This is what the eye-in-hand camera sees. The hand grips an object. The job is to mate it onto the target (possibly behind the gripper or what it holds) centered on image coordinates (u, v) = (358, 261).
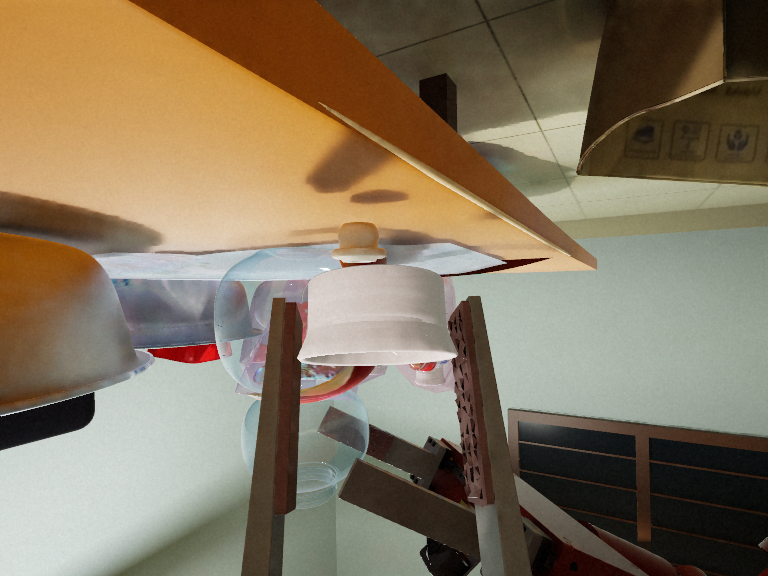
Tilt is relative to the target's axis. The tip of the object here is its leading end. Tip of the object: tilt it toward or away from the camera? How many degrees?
Toward, 13.8°
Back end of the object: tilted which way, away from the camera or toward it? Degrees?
Toward the camera, 13.8°
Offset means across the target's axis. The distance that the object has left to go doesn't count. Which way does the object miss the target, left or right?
right
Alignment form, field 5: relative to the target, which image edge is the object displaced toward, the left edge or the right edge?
Right edge
